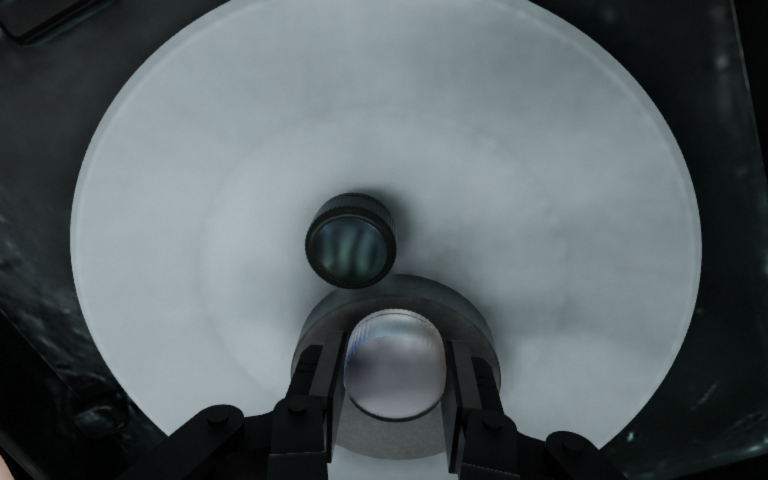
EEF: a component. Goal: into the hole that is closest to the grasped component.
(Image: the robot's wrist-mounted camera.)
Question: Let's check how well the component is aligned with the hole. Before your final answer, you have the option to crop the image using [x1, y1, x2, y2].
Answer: [290, 200, 570, 480]
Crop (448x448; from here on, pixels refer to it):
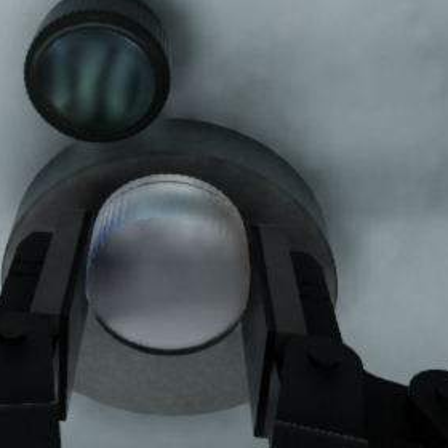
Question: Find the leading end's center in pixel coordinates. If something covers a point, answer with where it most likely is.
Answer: [169, 236]
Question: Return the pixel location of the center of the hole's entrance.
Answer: [167, 296]
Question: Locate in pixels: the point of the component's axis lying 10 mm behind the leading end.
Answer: [167, 267]
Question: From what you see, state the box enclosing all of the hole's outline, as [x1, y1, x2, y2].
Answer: [89, 232, 246, 355]
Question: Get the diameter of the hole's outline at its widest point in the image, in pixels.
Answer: 158
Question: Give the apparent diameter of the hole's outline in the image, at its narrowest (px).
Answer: 123
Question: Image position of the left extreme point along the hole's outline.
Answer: [88, 292]
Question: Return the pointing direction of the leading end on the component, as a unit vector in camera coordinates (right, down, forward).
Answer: [0.05, -0.43, 0.90]
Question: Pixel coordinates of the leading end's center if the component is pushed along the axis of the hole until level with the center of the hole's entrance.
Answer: [169, 228]
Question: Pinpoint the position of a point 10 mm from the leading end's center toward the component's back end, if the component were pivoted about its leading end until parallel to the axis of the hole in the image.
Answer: [168, 267]
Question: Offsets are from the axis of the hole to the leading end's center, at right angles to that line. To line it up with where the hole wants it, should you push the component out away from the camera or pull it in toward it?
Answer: Push out
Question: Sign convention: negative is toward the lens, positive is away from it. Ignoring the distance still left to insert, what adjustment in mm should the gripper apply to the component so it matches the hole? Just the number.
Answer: 18.8
